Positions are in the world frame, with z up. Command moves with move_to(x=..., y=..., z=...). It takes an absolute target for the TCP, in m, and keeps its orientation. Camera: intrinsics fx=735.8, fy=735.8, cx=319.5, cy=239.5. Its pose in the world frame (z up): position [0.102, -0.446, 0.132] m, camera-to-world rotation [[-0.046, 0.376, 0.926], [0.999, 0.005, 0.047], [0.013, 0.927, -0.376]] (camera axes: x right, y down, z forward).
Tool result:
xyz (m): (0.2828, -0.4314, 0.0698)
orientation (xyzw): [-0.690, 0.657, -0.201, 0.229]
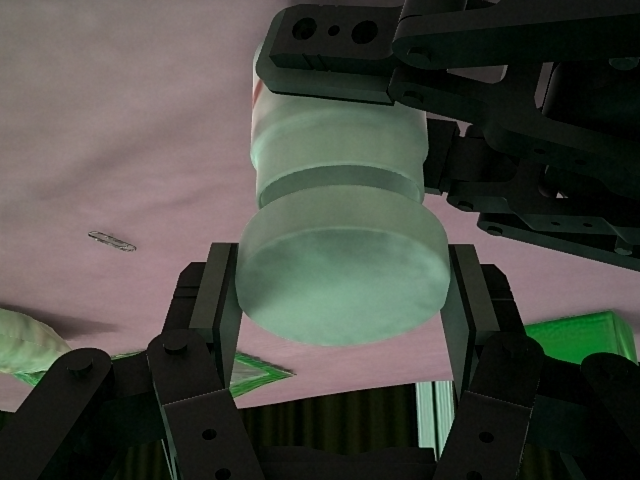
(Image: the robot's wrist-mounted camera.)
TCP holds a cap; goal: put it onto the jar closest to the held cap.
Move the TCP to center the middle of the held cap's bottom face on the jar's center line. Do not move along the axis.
move_to(x=0.2851, y=-0.4314, z=0.0698)

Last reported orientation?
[-0.690, 0.657, -0.201, 0.229]
